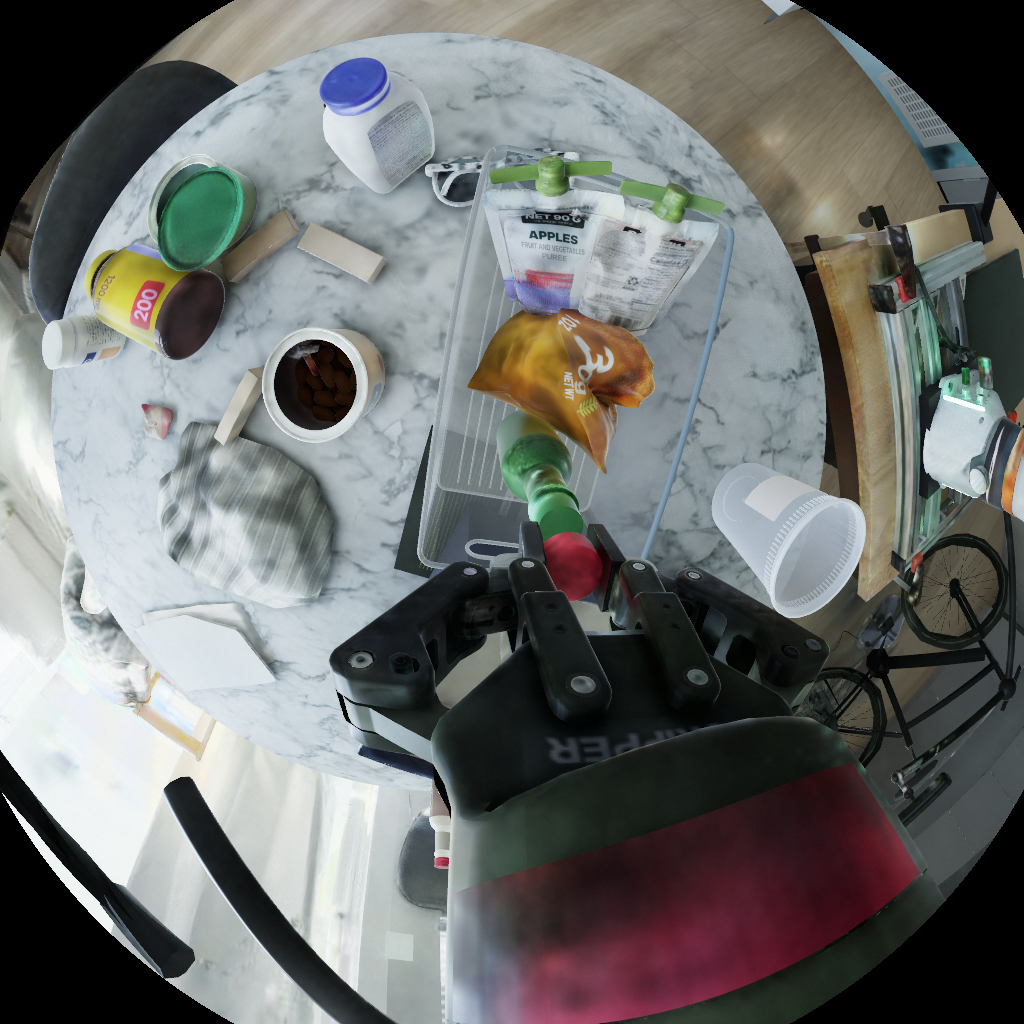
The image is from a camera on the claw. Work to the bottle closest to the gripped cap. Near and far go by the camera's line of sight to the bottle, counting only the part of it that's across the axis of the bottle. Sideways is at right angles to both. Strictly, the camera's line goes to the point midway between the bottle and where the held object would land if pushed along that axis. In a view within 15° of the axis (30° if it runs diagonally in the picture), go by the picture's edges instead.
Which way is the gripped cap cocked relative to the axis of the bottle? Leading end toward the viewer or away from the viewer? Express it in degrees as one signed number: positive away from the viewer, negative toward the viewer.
4
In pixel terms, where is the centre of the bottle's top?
[561, 527]
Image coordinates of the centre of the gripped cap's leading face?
[566, 559]
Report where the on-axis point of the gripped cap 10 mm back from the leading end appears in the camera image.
[570, 571]
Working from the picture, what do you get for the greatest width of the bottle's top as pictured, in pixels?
46 px
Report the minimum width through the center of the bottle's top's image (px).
40 px
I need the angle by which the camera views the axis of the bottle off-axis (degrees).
29°
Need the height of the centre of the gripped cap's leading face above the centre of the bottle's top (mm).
27.4 mm
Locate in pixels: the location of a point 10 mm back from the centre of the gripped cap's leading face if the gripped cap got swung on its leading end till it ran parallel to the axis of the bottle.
[570, 572]
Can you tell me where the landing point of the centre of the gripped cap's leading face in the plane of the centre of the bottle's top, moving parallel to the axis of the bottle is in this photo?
[554, 528]
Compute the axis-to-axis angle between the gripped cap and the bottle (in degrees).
5°
